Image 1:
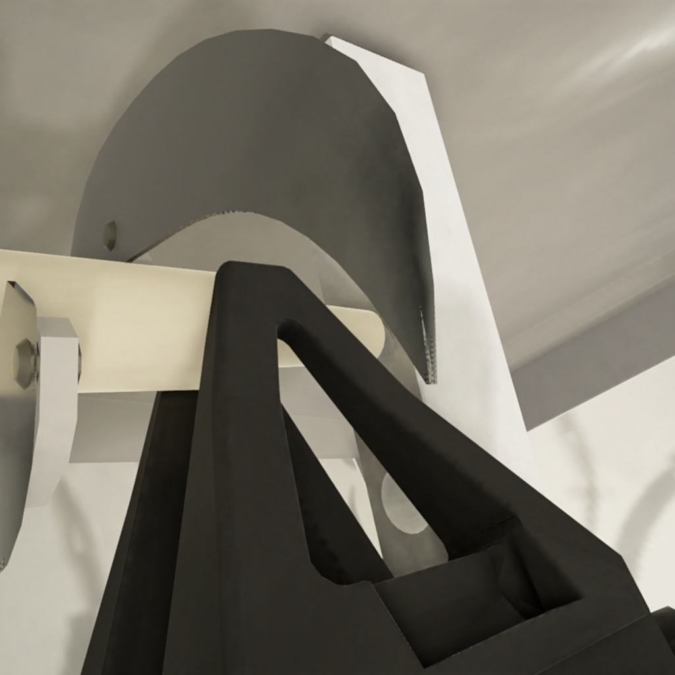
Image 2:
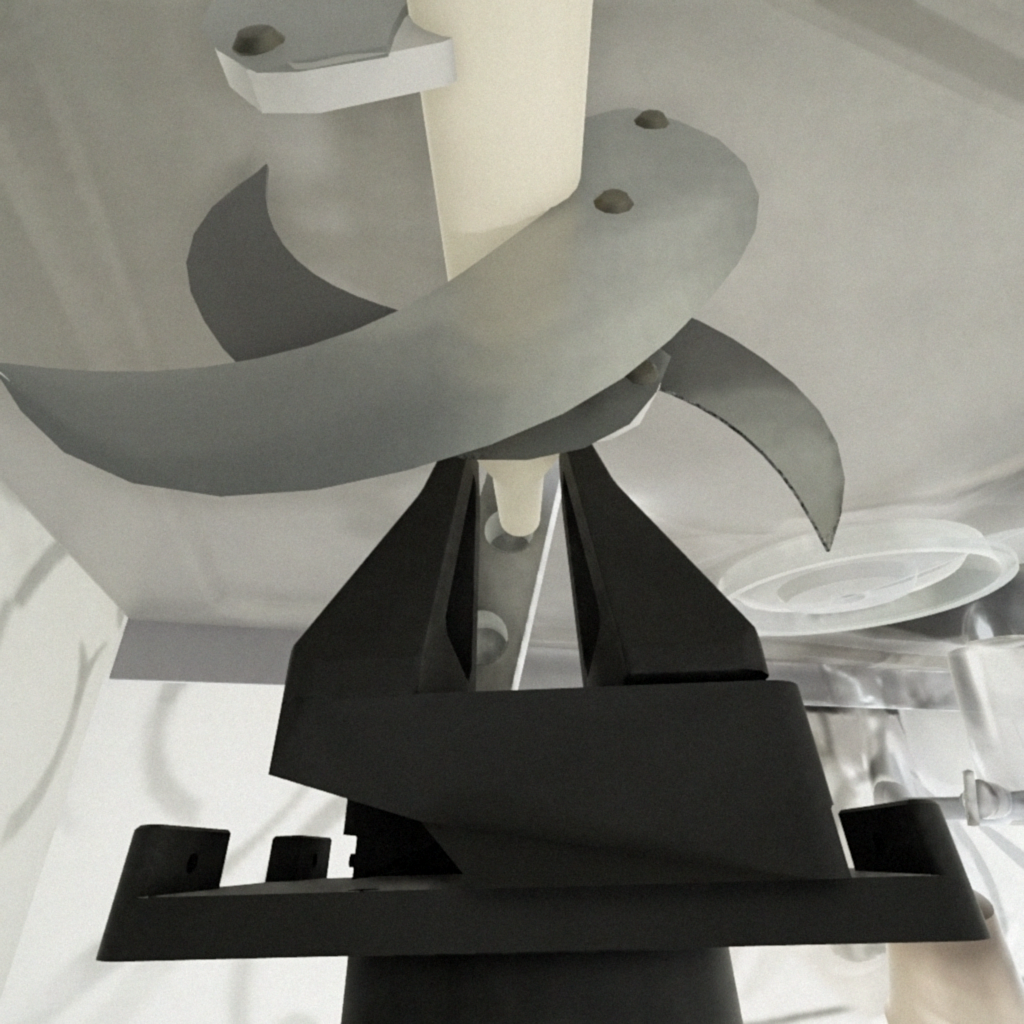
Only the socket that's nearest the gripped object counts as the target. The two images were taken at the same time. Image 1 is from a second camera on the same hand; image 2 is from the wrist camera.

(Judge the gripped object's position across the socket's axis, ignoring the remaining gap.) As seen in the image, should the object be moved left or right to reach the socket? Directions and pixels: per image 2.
Left
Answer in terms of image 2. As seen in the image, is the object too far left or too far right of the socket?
Too far right
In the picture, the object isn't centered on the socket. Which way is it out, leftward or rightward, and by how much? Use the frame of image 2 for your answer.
Rightward, 3 mm
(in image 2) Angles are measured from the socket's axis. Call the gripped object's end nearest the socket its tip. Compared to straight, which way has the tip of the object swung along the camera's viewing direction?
Toward the camera
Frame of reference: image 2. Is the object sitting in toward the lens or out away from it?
out
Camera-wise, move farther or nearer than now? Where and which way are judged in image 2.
Nearer
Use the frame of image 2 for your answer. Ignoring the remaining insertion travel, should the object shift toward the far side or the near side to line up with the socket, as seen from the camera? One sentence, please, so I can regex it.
It should shift toward the near side.
